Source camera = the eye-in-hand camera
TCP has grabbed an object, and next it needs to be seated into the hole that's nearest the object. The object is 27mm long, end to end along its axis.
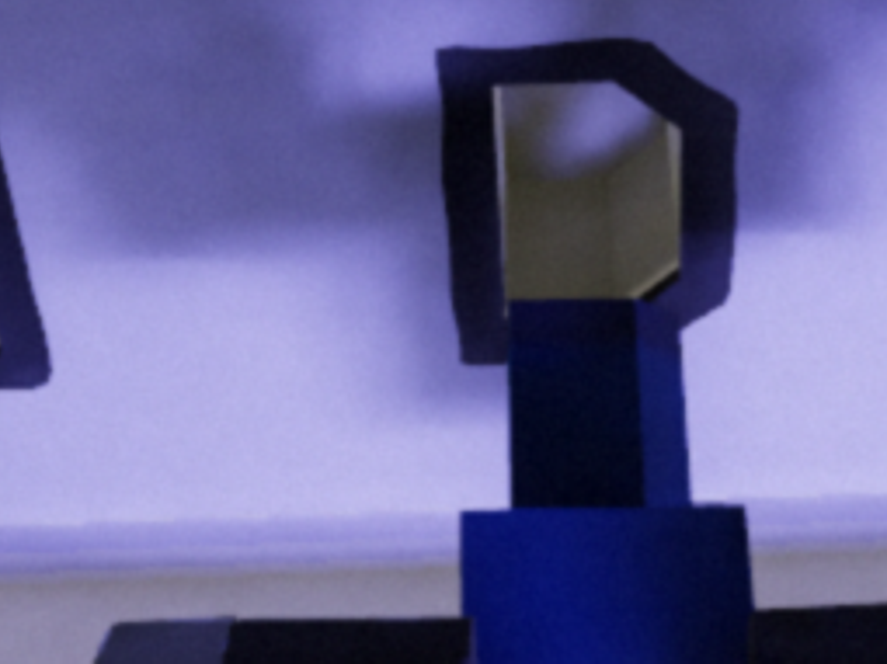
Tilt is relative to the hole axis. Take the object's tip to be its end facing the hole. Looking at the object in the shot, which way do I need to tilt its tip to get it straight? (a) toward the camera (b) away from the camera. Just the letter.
b
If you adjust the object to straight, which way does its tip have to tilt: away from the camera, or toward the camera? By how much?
Away from the camera, 19.2 degrees
